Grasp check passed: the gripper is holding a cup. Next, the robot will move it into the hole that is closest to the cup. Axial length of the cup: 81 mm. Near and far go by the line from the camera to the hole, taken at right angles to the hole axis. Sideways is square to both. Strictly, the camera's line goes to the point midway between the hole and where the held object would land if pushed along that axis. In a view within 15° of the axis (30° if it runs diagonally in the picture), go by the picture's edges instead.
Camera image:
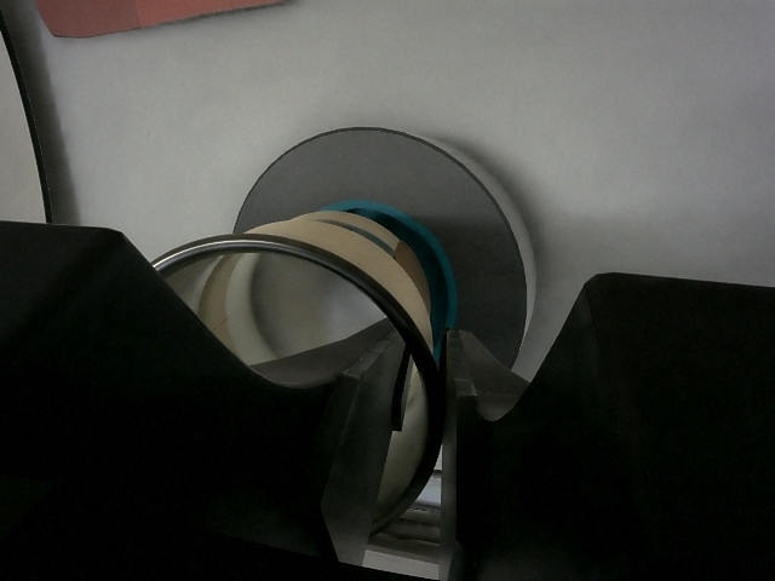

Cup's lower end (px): (336, 299)
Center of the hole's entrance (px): (360, 296)
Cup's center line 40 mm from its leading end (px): (309, 341)
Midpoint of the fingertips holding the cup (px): (429, 318)
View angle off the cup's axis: 22°
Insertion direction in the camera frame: [0.36, -0.21, 0.91]
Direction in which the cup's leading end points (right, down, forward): [0.11, -0.29, 0.95]
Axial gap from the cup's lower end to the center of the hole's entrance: 13.0 mm
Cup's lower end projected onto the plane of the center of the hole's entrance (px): (351, 292)

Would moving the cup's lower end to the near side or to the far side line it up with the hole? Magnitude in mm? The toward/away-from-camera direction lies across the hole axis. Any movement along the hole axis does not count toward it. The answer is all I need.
Near side, 2.5 mm

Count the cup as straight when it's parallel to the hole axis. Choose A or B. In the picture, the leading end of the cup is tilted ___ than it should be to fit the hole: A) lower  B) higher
B

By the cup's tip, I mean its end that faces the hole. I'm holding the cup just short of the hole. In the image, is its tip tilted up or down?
Up

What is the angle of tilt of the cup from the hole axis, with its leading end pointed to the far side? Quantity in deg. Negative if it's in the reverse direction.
11

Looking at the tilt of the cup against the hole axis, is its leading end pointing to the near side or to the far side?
Far side
